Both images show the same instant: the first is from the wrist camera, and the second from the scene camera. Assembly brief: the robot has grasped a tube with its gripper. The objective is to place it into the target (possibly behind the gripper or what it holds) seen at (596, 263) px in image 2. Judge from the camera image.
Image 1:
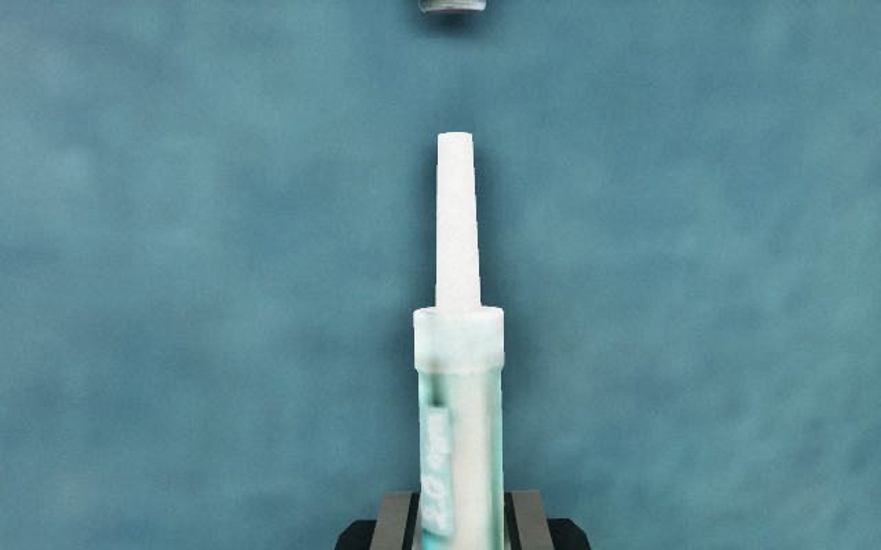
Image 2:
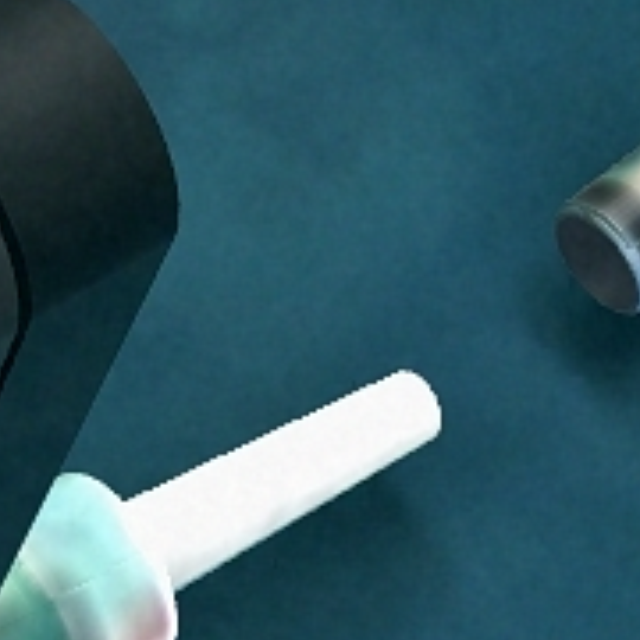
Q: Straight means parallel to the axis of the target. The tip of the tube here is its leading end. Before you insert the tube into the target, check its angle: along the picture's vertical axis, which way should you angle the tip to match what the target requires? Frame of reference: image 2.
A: Up
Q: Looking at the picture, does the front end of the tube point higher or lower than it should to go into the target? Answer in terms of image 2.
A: lower
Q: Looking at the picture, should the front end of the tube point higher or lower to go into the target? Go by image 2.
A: higher
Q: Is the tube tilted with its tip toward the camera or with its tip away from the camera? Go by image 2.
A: It's tilted 12° with its tip away from the camera.
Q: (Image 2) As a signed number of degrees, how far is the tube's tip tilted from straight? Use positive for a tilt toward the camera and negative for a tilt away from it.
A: -12°
